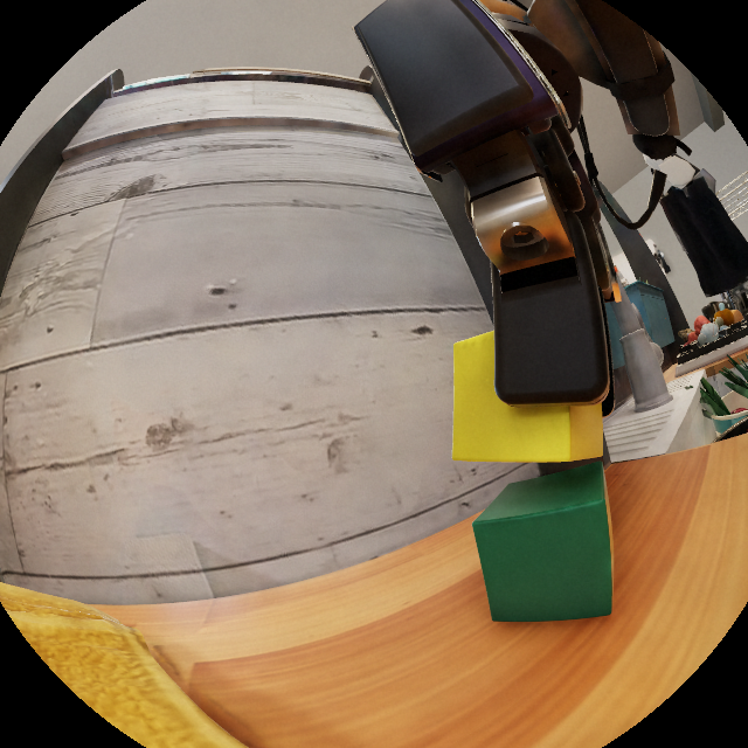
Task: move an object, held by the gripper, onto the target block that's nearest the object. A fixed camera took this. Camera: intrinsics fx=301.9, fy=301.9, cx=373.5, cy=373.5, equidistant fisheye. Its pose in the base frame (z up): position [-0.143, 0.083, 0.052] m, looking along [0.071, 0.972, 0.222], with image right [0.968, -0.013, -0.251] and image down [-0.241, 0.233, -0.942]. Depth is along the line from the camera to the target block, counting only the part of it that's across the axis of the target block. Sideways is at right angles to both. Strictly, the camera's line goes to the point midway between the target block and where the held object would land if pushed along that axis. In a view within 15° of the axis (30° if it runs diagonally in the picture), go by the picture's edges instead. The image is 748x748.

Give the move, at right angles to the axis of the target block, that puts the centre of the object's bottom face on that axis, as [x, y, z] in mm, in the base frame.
[0.7, -1.5, 0.0]
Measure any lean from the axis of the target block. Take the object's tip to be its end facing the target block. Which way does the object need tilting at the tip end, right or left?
Right
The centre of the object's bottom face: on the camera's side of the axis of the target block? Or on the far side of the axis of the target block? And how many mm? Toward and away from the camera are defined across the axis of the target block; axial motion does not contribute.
Far side, 1.0 mm
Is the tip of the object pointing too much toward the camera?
Yes
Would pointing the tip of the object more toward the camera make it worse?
Yes
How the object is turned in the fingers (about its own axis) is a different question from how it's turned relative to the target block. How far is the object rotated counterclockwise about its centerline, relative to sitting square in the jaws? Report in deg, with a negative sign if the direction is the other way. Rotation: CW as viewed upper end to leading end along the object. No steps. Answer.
-9
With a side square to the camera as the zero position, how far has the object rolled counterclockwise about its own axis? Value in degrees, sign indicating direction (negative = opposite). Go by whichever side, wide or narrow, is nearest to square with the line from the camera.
-26
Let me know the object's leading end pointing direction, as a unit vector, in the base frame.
[-0.31, -0.01, -0.95]
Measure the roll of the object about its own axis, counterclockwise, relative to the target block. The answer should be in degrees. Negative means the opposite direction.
-13
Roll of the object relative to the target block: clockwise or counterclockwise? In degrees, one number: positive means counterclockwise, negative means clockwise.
-13
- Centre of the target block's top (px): [545, 489]
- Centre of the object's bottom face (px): [533, 460]
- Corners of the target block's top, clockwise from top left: [507, 482], [602, 459], [605, 498], [469, 523]
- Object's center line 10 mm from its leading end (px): [533, 419]
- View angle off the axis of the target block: 73 degrees
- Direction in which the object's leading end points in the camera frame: [-0.06, 0.97, -0.25]
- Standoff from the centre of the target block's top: 7.9 mm
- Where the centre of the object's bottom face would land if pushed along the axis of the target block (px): [540, 490]
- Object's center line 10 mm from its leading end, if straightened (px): [523, 420]
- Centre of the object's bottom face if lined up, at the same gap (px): [539, 459]
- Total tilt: 18 degrees
